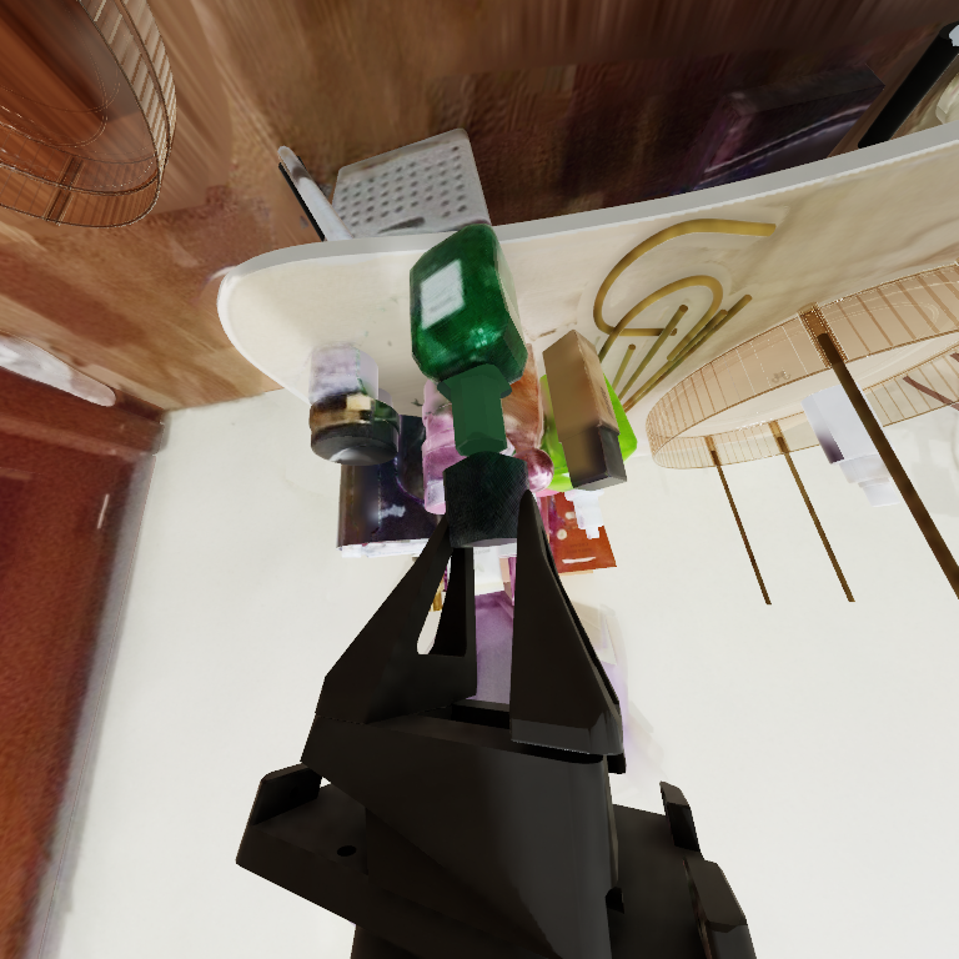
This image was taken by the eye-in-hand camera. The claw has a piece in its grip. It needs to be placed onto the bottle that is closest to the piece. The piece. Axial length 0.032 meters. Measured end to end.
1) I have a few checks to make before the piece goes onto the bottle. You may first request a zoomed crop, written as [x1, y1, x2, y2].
[390, 400, 560, 570]
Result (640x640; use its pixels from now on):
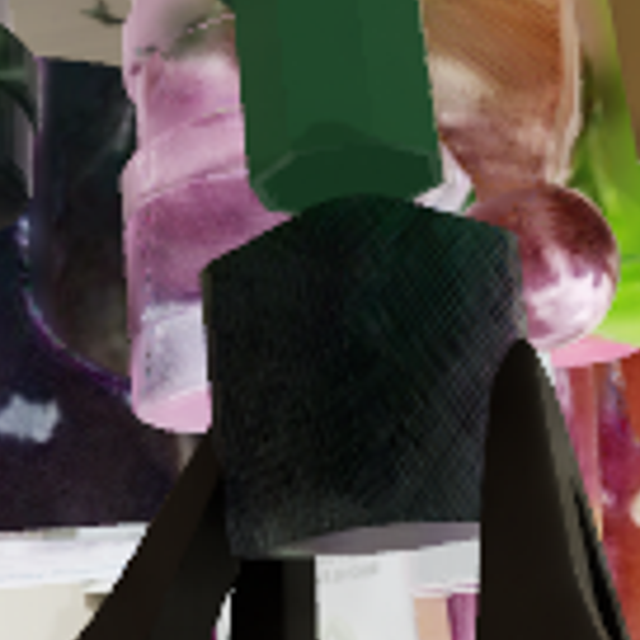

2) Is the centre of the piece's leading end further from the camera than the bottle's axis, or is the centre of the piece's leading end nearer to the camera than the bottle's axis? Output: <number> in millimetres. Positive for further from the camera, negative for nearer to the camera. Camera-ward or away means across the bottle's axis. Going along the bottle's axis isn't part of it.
-0.1

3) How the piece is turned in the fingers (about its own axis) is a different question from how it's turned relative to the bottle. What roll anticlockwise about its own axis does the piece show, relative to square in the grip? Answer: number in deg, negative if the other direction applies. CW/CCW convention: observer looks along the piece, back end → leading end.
26.9

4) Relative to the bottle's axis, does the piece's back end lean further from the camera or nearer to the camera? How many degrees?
1.0 degrees nearer

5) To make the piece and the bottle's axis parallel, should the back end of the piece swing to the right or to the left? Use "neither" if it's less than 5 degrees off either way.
neither

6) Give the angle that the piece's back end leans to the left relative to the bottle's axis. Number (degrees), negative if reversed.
0.8

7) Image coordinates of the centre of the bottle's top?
(348, 183)

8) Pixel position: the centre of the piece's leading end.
(357, 258)

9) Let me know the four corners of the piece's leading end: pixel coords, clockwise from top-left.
(179, 278), (350, 184), (539, 237), (362, 311)

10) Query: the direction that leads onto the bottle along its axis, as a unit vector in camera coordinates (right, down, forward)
[-0.10, -0.95, 0.29]

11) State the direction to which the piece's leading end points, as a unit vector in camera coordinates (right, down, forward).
[-0.09, -0.95, 0.30]

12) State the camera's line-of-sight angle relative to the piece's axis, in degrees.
70.1

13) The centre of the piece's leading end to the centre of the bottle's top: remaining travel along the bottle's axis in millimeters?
9.4 mm

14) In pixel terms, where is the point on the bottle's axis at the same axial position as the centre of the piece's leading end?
(357, 258)

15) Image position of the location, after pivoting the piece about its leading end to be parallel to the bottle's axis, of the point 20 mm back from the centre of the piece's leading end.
(377, 429)

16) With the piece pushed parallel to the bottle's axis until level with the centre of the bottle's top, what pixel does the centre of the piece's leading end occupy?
(349, 182)

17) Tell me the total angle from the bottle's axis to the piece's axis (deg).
1.3
